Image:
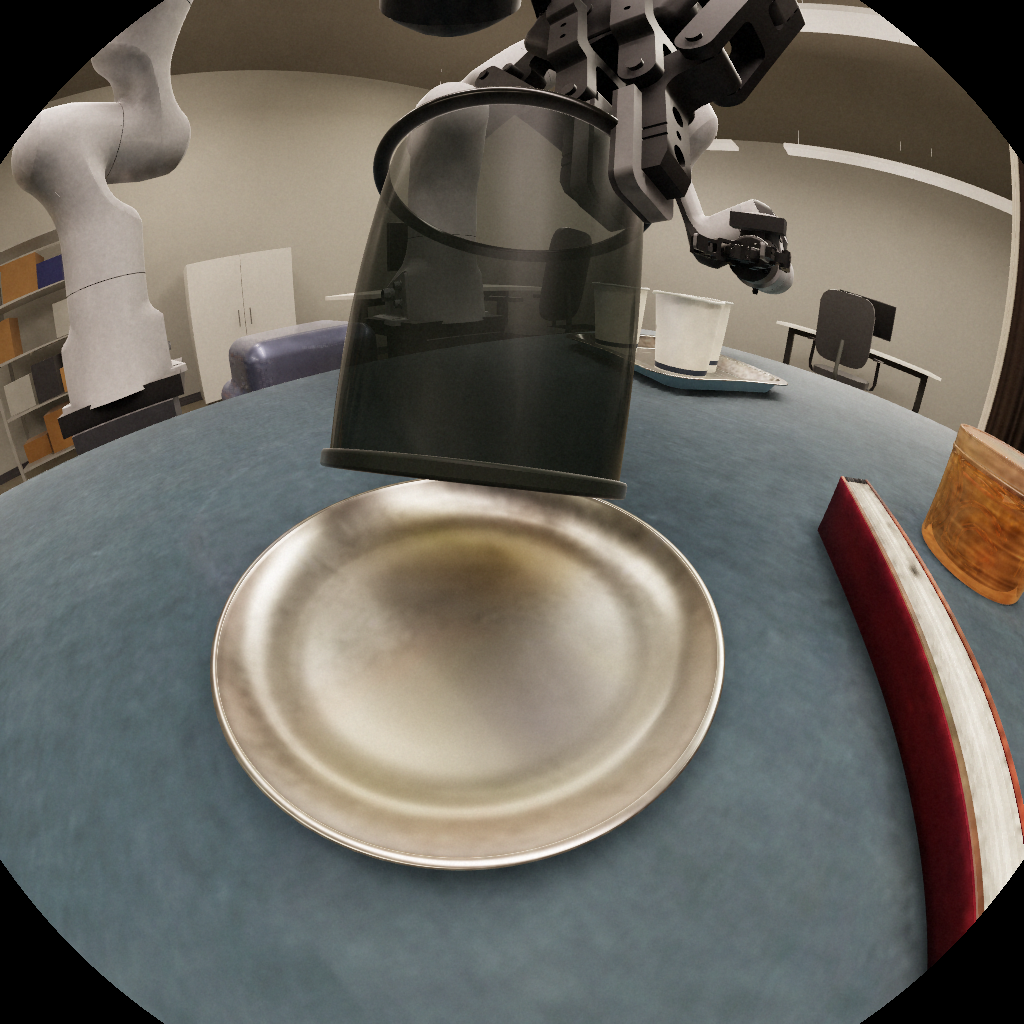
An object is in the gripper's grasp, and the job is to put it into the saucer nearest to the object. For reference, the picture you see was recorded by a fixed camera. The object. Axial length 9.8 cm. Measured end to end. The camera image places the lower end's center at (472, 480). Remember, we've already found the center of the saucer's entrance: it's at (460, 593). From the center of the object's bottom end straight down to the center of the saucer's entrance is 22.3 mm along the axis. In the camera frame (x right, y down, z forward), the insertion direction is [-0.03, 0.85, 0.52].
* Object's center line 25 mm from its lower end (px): (483, 393)
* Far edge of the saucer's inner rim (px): (458, 477)
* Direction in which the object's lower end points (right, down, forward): [-0.12, 0.99, 0.08]
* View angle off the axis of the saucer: 48°
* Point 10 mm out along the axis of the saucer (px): (458, 564)
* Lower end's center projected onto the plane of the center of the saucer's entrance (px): (474, 545)

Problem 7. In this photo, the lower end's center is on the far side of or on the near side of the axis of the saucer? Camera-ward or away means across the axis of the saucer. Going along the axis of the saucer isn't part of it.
Far side

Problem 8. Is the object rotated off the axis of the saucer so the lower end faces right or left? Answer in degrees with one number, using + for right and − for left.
-8

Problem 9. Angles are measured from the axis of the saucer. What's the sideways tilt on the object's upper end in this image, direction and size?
Right, 8°

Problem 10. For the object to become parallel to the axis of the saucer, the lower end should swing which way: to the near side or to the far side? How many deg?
26° to the far side

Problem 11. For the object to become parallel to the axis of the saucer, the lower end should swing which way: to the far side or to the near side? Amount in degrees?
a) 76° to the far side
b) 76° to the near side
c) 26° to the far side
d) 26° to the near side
c

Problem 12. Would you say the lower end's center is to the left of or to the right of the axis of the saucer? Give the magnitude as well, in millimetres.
4.5 mm right

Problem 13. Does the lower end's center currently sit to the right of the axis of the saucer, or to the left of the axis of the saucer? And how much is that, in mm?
4.5 mm right
